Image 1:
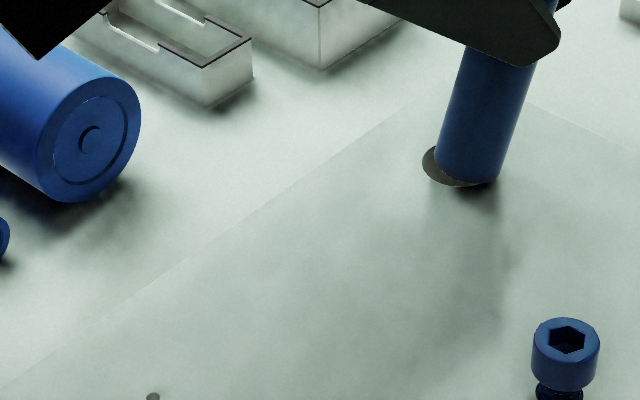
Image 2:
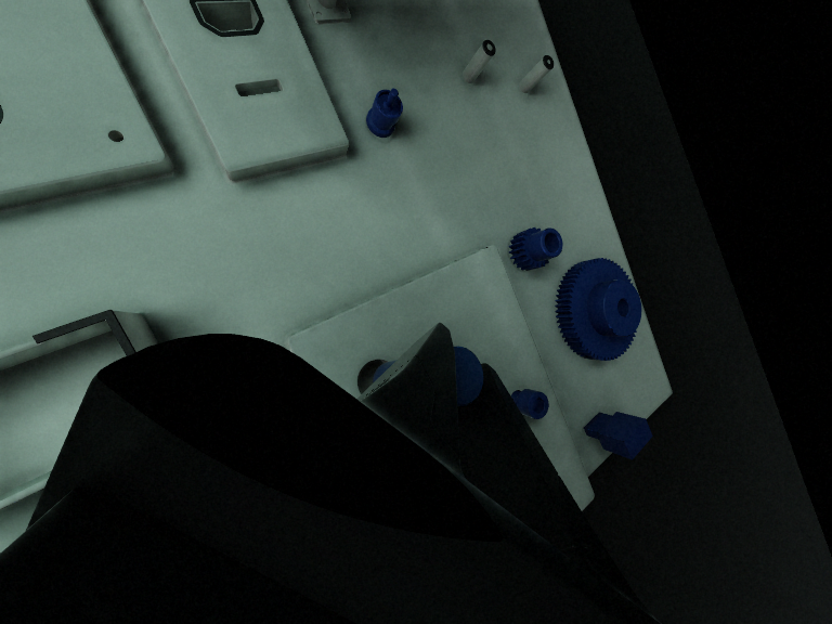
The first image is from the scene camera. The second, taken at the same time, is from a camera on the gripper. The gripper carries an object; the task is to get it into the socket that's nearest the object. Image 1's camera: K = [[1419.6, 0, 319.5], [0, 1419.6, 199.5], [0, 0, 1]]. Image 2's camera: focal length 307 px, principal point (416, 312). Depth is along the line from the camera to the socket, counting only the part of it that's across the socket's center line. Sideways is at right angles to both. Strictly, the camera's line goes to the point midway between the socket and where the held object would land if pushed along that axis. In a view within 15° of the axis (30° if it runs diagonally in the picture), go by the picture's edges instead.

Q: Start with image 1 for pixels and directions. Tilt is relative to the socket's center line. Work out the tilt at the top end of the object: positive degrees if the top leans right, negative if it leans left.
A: +11°
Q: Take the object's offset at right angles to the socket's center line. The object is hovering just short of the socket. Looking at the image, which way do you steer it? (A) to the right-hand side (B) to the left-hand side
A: B
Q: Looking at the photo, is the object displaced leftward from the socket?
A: No
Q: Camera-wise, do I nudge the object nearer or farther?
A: farther
